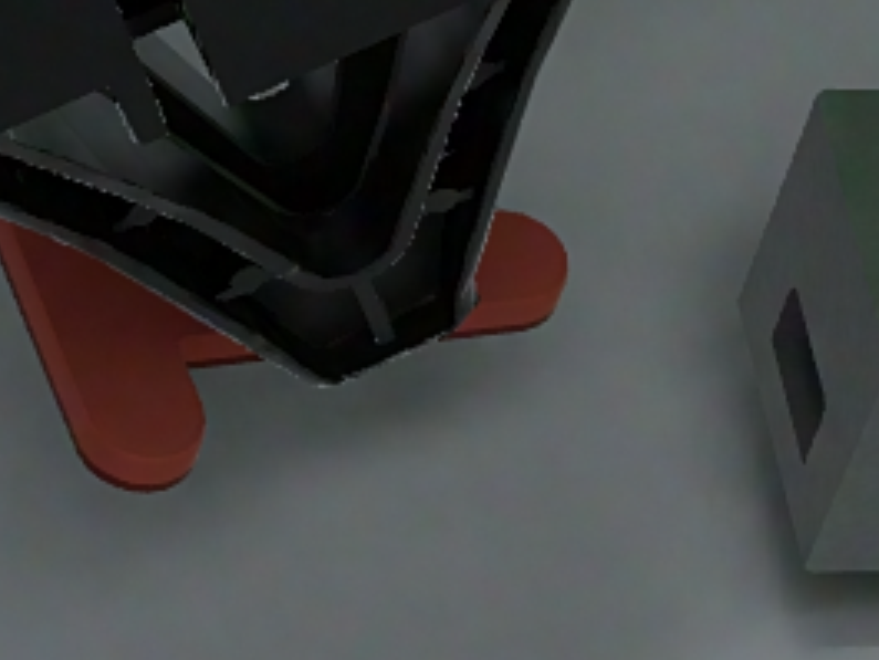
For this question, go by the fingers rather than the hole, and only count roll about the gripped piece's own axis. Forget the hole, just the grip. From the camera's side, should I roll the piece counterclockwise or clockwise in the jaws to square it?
counterclockwise
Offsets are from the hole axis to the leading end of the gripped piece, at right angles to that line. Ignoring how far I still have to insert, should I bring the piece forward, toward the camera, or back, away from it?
I should bring it forward.
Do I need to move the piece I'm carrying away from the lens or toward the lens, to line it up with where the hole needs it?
I need to move it toward the lens.
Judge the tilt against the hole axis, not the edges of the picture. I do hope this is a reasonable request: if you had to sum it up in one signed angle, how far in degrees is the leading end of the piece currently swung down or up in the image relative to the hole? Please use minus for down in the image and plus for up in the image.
+6.0°
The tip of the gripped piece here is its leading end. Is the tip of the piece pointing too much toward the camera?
No
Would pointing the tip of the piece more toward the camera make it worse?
No
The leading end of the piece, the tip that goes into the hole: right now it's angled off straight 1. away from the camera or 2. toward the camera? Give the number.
1
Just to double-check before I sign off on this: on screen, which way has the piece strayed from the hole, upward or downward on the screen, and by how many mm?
Upward, 8.7 mm
